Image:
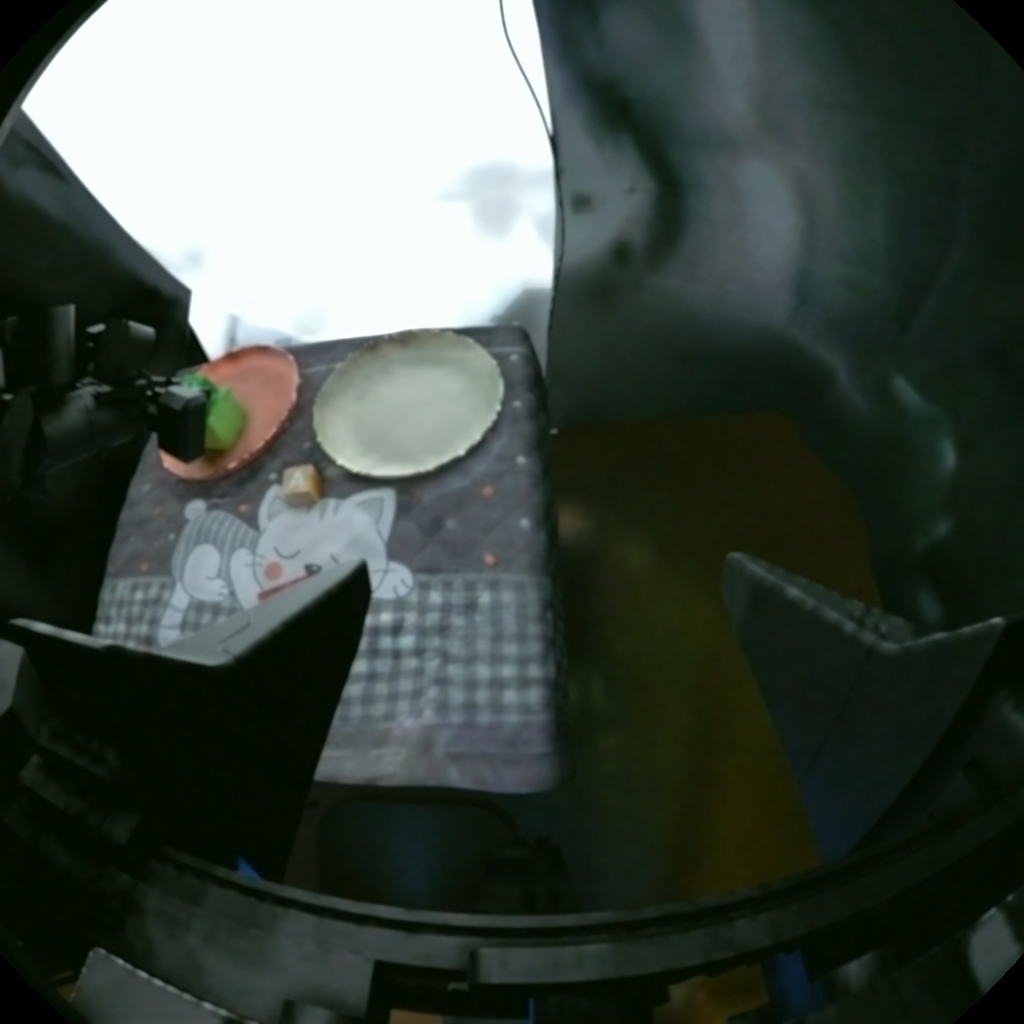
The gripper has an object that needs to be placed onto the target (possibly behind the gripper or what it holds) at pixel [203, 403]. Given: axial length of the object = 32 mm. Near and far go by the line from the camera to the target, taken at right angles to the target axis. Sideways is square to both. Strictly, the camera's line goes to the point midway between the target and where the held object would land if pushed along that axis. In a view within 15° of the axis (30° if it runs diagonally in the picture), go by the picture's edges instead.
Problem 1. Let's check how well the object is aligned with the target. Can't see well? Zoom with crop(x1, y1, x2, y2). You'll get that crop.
crop(160, 350, 270, 460)
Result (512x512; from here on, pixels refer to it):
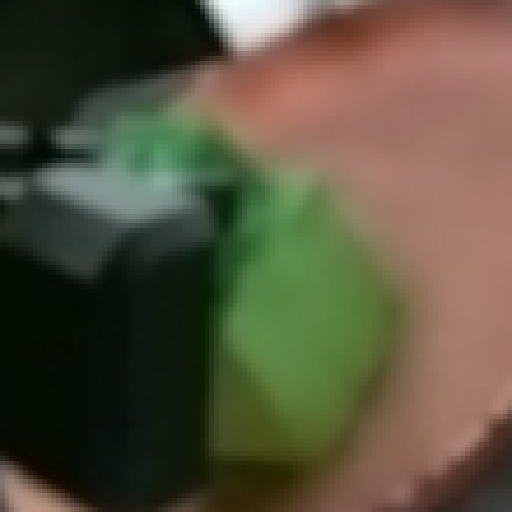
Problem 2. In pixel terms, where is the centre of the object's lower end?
[205, 240]
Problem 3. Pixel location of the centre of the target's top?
[200, 250]
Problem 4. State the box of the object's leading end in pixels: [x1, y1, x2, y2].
[134, 179, 278, 303]
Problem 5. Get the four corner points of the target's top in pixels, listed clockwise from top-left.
[179, 171], [318, 170], [225, 337], [86, 331]
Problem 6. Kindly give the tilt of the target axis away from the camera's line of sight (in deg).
55.3
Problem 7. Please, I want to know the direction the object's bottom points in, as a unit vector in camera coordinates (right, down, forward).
[-0.03, 0.28, 0.96]
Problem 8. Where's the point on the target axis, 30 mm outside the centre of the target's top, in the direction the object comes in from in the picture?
[139, 170]
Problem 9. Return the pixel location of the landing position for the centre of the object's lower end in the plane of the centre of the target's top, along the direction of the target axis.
[216, 254]
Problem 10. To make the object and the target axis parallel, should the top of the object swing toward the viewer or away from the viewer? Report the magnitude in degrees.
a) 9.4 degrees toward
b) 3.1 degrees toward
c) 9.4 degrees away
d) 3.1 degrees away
c
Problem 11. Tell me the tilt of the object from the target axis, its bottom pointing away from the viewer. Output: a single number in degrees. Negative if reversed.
+9.4
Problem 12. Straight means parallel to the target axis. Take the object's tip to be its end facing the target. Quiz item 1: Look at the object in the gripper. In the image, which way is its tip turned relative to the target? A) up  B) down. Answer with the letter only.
A
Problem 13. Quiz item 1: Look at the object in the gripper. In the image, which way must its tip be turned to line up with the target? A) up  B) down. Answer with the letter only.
B
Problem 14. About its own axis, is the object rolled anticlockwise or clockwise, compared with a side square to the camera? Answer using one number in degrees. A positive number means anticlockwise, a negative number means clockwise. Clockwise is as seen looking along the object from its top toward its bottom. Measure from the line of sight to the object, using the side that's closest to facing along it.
+27.7
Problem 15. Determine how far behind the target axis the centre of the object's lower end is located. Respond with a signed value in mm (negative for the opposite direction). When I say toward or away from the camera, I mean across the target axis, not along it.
-6
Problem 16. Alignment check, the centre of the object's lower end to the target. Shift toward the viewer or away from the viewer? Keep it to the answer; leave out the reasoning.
Away
